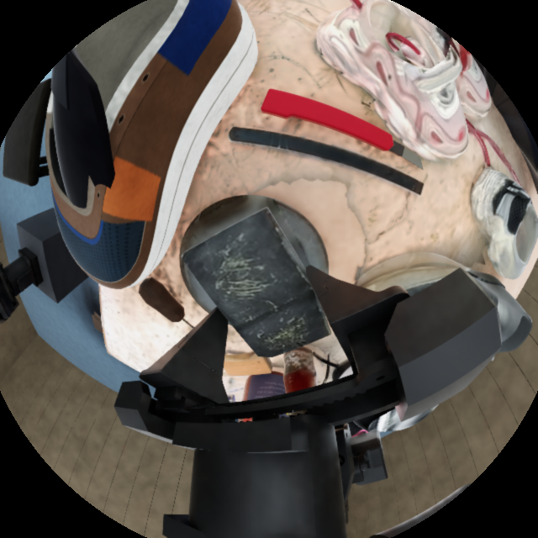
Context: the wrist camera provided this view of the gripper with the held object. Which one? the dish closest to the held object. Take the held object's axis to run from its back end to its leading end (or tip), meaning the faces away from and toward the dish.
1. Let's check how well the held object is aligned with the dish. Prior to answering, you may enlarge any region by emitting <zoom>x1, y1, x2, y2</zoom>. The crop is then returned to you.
<zoom>150, 100, 450, 400</zoom>
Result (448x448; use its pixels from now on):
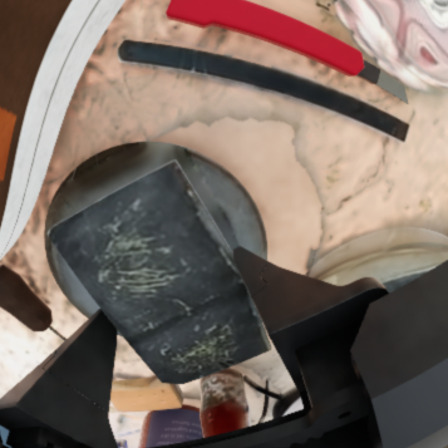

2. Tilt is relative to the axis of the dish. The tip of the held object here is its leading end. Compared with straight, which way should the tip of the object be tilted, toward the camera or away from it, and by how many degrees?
Toward the camera, 3°

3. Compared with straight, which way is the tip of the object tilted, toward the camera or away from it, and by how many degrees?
Away from the camera, 3°

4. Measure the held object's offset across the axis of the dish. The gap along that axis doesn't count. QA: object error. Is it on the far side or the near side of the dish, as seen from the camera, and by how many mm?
Near side, 7 mm

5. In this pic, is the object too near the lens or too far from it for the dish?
Too near

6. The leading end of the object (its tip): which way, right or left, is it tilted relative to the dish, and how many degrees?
Right, 2°

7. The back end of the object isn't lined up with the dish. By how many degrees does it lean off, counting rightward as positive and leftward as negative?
-2°
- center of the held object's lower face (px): [171, 285]
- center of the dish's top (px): [151, 262]
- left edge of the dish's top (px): [43, 241]
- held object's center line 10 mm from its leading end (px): [169, 296]
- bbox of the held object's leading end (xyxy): [53, 149, 275, 375]
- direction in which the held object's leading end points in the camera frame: [0.08, -0.41, 0.91]
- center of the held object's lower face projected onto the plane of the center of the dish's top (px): [174, 255]
